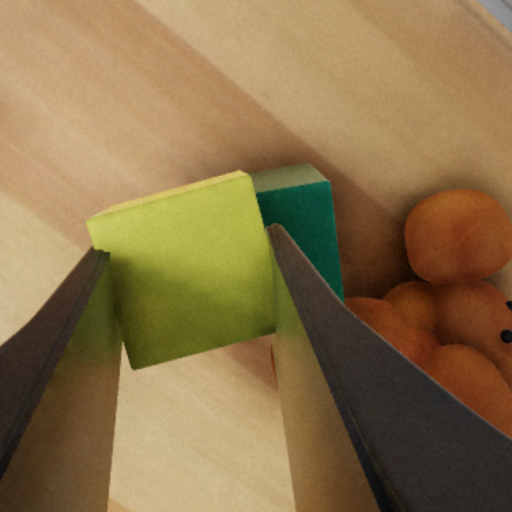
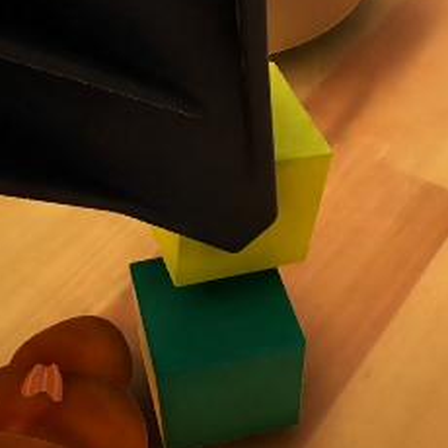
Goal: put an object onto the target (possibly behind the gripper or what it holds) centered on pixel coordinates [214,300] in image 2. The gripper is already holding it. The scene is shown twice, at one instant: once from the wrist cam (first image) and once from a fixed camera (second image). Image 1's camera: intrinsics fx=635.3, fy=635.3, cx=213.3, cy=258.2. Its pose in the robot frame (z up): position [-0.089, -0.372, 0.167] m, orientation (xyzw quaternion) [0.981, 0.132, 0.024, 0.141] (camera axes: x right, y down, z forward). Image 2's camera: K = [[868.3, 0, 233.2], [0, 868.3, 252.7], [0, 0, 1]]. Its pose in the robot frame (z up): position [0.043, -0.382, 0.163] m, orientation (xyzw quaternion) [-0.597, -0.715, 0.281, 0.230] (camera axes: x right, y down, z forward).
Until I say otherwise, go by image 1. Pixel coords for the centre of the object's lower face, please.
x=193, y=250

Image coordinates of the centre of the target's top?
x=273, y=255

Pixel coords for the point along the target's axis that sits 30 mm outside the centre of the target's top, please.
x=290, y=302

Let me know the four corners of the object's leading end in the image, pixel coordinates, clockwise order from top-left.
x=110, y=205, x=242, y=169, x=275, y=293, x=147, y=328

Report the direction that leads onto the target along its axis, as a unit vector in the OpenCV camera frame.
[-0.01, -0.28, 0.96]

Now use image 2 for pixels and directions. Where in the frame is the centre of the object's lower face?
x=217, y=224

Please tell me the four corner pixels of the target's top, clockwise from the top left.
x=127, y=261, x=265, y=234, x=308, y=343, x=154, y=376

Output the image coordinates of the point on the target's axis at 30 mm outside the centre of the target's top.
x=210, y=189

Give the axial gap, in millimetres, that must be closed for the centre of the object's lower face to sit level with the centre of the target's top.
3 mm

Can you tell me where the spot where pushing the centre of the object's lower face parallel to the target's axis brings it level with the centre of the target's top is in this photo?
x=218, y=234

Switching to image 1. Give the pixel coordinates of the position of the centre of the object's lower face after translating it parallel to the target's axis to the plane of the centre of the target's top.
x=194, y=246

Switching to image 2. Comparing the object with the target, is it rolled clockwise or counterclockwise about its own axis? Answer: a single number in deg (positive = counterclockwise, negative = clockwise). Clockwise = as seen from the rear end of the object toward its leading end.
6

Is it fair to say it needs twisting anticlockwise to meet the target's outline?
No

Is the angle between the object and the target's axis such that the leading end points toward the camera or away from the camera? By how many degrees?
toward, 1 degree

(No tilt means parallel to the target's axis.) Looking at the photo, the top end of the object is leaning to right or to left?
right

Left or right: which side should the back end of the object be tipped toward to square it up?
Left

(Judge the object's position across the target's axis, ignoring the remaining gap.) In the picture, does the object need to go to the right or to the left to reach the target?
It needs to go to the left.

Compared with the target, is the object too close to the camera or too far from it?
Too far

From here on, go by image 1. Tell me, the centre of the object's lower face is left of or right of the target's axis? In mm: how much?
left, 17 mm

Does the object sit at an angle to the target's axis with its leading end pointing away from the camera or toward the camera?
away

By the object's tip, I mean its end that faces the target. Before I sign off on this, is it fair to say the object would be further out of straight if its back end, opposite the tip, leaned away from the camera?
No
